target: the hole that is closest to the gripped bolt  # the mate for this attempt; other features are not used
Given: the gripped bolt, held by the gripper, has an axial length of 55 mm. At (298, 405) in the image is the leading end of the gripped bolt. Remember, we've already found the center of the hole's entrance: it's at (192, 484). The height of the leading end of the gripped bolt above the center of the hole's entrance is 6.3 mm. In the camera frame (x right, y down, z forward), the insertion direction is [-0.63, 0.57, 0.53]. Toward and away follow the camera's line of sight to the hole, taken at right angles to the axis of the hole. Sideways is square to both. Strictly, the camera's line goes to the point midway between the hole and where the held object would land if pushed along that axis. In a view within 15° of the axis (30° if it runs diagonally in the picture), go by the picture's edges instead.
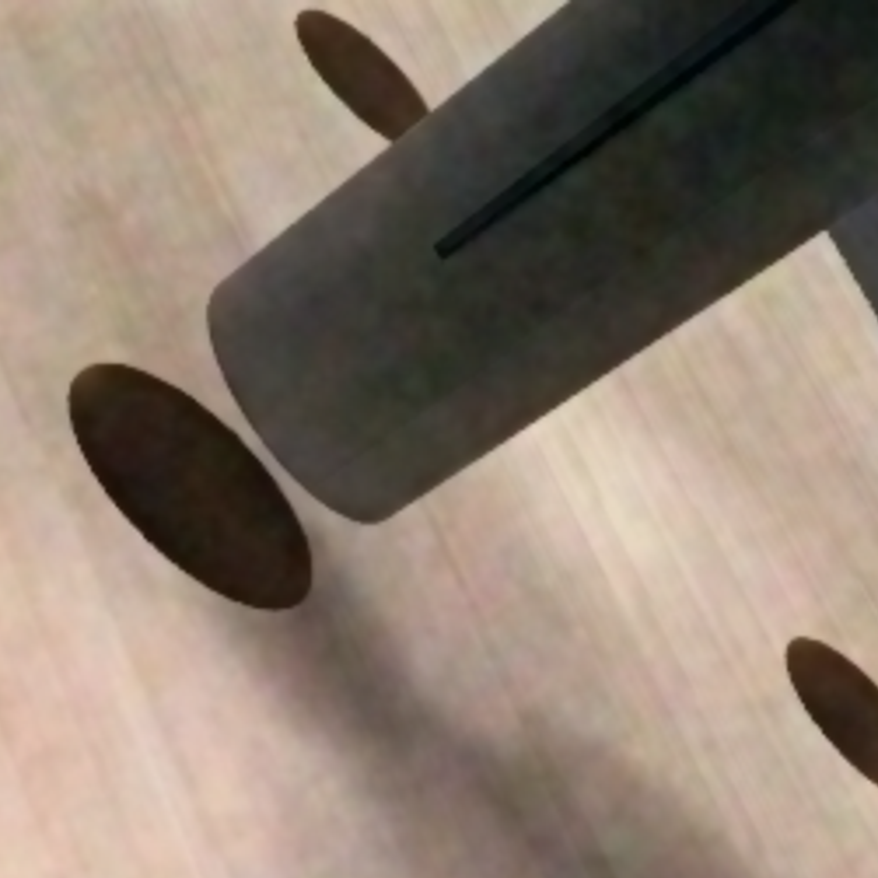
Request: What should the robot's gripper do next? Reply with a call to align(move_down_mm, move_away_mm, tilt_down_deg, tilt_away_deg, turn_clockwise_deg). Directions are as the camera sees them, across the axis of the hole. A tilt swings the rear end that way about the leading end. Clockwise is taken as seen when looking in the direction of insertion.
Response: align(-0.9, -1.8, -8, -2, 0)
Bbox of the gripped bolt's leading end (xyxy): [202, 283, 392, 527]
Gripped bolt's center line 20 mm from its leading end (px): (619, 170)
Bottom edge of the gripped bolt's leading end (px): (385, 521)
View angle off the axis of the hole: 65°
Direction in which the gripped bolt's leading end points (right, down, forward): [-0.73, 0.48, 0.49]
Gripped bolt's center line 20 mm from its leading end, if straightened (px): (578, 127)
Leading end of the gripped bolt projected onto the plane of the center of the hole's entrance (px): (216, 487)
